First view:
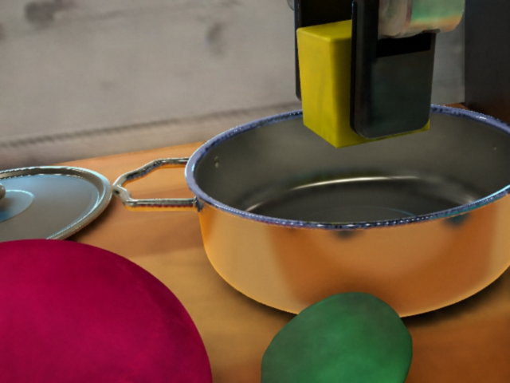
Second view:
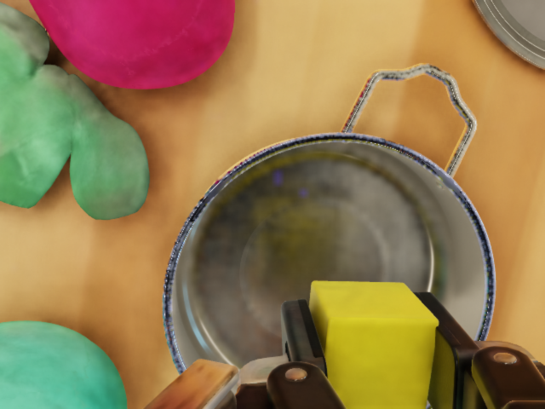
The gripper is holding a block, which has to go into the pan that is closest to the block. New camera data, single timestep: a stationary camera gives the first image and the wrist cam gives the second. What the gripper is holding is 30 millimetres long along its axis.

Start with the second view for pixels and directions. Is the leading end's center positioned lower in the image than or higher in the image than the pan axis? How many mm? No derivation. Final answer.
6.2 mm lower
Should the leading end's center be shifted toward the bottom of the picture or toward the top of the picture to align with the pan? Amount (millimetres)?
6.2 mm up
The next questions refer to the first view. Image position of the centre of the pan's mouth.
[352, 149]
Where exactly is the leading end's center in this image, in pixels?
[363, 128]
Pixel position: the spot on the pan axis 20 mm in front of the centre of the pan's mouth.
[349, 81]
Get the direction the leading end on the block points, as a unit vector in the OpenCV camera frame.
[0.12, 0.92, 0.38]
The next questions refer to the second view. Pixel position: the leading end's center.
[352, 328]
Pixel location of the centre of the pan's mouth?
[334, 303]
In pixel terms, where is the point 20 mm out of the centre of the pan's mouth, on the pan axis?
[352, 330]
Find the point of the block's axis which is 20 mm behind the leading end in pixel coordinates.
[373, 358]
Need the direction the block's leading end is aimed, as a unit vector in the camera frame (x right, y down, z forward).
[-0.13, -0.18, 0.98]
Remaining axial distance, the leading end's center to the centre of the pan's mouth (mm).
4.0 mm
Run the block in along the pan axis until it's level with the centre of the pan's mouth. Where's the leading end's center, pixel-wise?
[349, 322]
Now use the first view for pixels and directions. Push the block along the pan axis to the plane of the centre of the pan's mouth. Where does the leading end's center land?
[363, 140]
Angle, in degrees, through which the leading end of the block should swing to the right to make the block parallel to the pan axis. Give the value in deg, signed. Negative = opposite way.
-1
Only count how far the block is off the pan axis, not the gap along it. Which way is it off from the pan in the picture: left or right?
Right
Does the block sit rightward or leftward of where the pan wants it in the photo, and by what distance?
Rightward, 3.4 mm
